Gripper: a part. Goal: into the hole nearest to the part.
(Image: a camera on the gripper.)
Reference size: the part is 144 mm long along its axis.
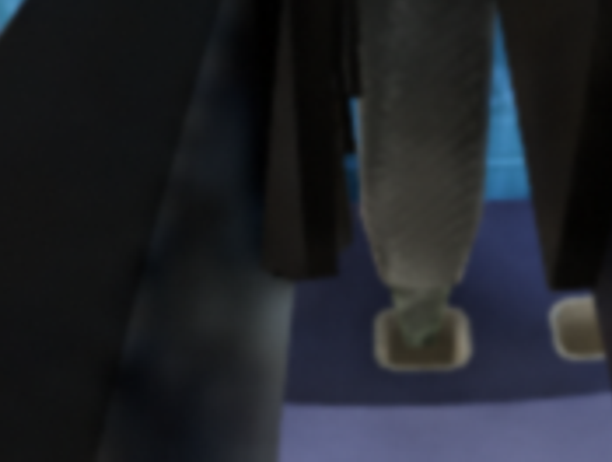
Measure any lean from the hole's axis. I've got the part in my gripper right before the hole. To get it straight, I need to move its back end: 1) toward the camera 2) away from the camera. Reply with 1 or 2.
1

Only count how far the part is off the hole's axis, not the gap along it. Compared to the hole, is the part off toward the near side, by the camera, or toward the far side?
Toward the near side, 5 mm.

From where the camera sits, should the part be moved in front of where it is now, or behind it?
behind
